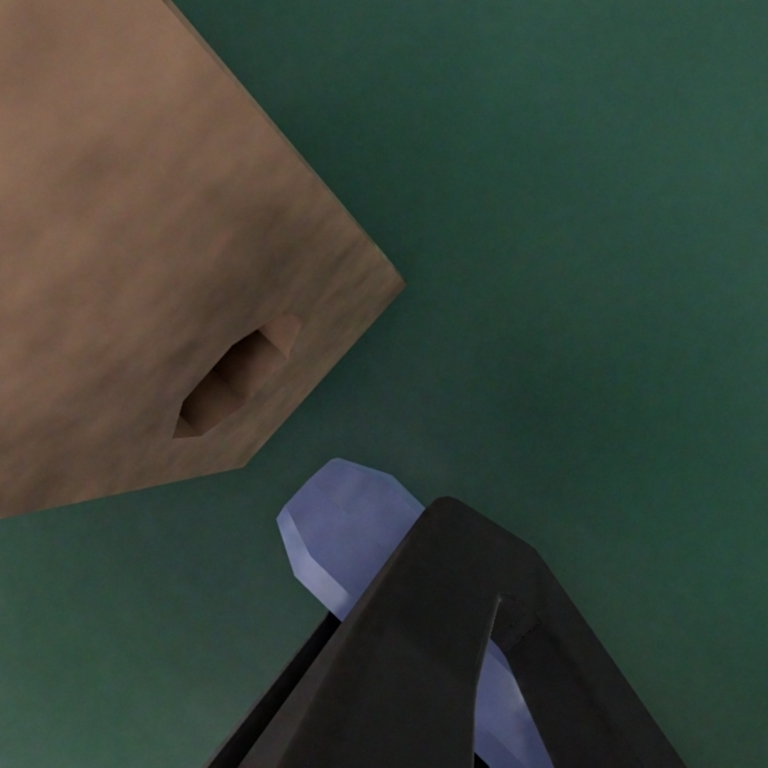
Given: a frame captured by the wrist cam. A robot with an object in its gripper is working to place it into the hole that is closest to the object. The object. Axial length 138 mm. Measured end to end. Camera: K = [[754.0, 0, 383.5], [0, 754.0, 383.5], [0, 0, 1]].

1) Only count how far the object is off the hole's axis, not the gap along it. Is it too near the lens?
No

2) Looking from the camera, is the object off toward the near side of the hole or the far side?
Far side

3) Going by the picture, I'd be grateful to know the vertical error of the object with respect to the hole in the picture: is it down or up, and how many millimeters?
Down, 3.5 mm
